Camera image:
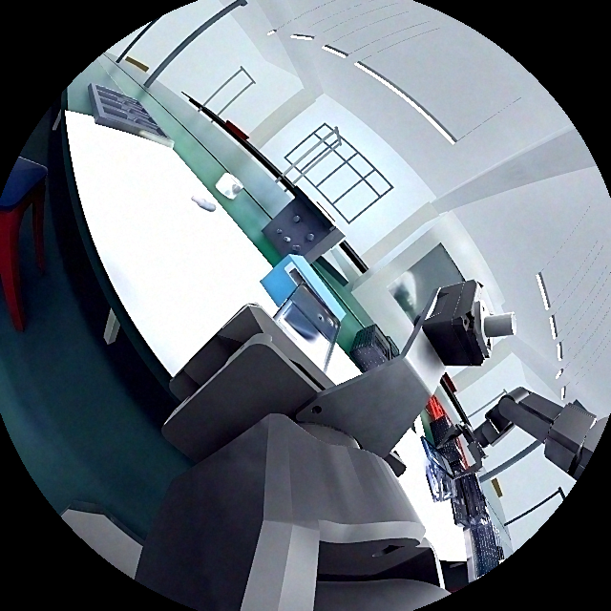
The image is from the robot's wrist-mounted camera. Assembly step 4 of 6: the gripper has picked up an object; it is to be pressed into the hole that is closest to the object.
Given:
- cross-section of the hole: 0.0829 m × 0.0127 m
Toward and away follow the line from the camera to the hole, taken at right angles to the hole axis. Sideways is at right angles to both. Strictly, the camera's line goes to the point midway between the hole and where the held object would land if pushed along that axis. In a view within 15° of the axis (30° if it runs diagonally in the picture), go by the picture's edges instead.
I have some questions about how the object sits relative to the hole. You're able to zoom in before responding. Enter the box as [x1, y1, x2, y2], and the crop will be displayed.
[250, 220, 390, 360]
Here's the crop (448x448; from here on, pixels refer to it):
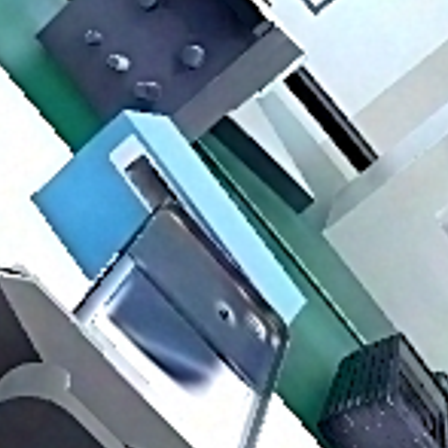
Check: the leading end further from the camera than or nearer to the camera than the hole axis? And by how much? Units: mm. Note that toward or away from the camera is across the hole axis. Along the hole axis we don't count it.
13.7 mm nearer
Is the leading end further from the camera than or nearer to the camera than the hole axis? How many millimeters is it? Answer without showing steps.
13.7 mm nearer
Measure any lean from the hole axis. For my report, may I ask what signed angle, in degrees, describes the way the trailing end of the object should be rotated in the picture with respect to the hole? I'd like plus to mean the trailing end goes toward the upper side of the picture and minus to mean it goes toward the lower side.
+16°
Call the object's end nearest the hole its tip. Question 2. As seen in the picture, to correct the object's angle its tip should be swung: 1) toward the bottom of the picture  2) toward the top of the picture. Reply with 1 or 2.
1
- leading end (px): (228, 267)
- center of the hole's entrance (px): (189, 236)
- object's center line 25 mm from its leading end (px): (213, 296)
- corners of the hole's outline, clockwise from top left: (122, 170), (143, 152), (257, 305), (235, 322)
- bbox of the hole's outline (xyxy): [122, 152, 257, 322]
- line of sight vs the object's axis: 30 degrees
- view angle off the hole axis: 19 degrees
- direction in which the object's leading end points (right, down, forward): [0.29, -0.45, 0.85]
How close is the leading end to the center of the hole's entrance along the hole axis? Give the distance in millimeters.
Can't tell exactly at this size: probably 0 to 28 mm. A closer look would help.
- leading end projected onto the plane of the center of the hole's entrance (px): (234, 263)
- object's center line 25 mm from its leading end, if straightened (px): (211, 276)
